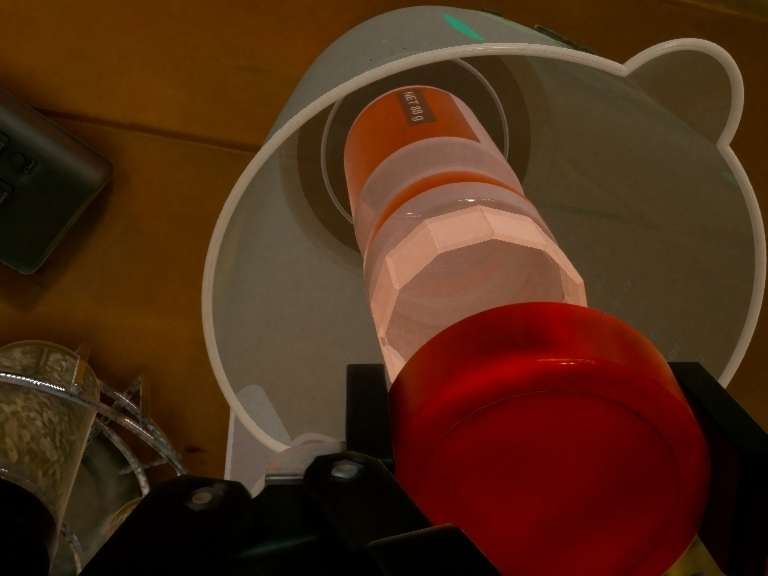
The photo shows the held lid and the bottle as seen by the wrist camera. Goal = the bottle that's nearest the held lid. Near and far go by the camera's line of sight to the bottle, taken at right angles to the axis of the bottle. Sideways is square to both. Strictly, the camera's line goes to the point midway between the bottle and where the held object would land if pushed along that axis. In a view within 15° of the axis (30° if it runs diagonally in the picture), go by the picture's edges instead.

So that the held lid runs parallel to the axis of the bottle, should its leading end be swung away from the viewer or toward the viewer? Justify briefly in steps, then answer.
If it were straight, the held lid would be seen about 39° from end-on
It's seen about 36° from end-on
Its rear end leans 39 - 36 = 3° toward the viewer, so its leading end points away from the viewer
Final answer: toward
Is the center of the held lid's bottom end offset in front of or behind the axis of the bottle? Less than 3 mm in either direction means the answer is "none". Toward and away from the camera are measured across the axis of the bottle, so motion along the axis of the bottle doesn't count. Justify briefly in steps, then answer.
Leading end at (529, 433), bottle at (485, 332)
Gap along the axis ≈ 40.7 mm
Pushed straight on, it lands at (482, 324)
Its miss has a component of 8.9 px toward the viewer
Scale that way ≈ 3.8 px/mm
Offset = 8.9 / 3.8 = 2.3 mm
Final answer: none
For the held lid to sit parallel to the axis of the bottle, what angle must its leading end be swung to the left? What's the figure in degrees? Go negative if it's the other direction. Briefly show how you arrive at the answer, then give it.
Leading end at (529, 433)
10 mm back along its center line: (538, 467)
If it were straight, that would be at (544, 468)
The difference has a component of 5.4 px to the left
At about 5.85 px/mm, that's 5.4 / 5.85 = 0.9 mm
Its rear end leans asin(0.9 / 10) = 5° that way, so its leading end points to the right
Final answer: 5
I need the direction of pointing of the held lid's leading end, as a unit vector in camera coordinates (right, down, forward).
[0.00, -0.44, 0.90]
